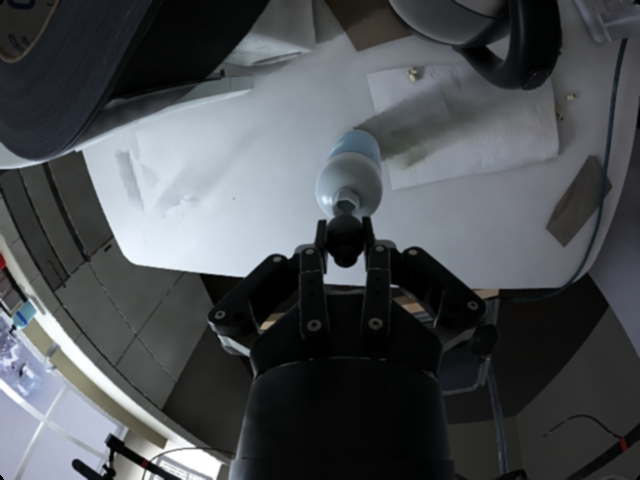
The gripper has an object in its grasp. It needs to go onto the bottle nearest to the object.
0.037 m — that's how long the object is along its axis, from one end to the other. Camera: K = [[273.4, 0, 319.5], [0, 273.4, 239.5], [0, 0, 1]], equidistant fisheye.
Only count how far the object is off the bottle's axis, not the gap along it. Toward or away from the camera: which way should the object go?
Toward the camera
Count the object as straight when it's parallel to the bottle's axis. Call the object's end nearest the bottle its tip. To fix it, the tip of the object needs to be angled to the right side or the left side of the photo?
It needs to be angled to the right side.
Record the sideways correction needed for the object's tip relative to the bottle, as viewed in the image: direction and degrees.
Right, 6.4°
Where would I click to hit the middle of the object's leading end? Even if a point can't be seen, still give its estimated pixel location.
(345, 229)
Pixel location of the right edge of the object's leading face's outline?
(363, 232)
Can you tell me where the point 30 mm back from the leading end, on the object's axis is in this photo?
(345, 254)
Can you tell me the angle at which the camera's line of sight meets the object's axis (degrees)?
32.0°
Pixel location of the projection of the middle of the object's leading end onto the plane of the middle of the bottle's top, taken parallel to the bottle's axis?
(347, 215)
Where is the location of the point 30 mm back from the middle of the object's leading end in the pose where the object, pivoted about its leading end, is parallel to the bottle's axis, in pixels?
(340, 253)
